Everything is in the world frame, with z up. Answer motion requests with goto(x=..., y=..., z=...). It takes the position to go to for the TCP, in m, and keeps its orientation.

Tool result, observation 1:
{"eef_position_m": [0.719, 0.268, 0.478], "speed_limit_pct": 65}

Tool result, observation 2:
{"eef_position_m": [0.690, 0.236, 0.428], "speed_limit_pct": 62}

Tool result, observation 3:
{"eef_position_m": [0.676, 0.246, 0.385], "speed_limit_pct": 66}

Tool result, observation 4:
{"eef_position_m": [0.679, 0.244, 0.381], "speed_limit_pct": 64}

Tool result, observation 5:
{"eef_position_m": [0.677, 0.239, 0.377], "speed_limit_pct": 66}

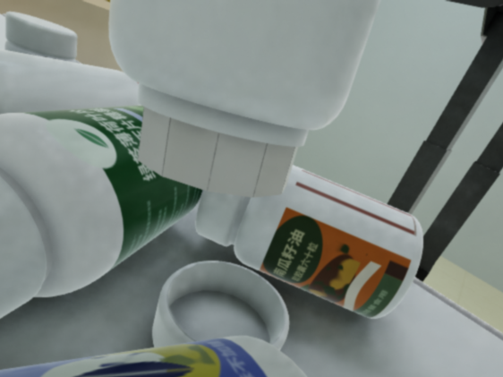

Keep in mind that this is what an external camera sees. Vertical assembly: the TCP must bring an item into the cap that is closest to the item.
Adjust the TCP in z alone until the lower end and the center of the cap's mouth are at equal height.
goto(x=0.677, y=0.239, z=0.337)
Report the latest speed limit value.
66%
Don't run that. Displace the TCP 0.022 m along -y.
goto(x=0.677, y=0.217, z=0.377)
